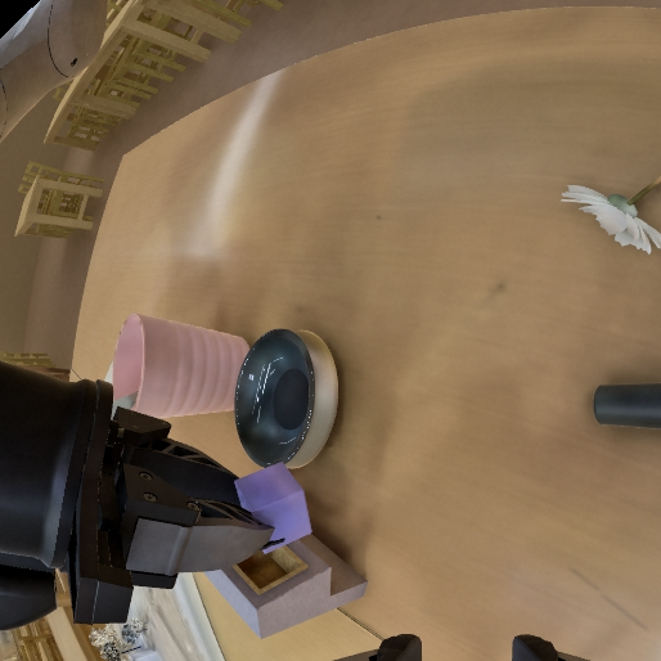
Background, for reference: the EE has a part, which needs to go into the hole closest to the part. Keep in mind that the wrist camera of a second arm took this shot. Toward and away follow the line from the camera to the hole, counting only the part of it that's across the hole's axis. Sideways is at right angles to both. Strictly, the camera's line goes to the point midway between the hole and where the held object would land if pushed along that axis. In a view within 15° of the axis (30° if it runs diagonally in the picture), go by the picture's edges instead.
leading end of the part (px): (278, 527)
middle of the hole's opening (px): (265, 561)
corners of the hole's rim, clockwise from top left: (229, 557), (270, 536), (302, 566), (259, 589)
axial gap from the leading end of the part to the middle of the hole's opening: 27.6 mm
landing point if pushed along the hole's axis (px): (279, 565)
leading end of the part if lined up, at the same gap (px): (263, 524)

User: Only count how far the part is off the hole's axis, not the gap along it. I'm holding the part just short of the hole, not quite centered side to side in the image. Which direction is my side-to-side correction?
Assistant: Leftward.

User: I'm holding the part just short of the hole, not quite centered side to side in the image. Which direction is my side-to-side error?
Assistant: Rightward.

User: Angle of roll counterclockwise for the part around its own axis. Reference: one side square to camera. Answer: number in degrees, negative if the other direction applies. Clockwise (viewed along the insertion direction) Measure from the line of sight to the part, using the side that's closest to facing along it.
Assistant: 12

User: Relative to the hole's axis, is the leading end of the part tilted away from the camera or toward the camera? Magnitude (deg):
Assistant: away, 2°

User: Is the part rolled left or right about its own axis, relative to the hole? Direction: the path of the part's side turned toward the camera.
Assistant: left

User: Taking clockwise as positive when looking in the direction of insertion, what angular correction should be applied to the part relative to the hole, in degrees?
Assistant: -13°
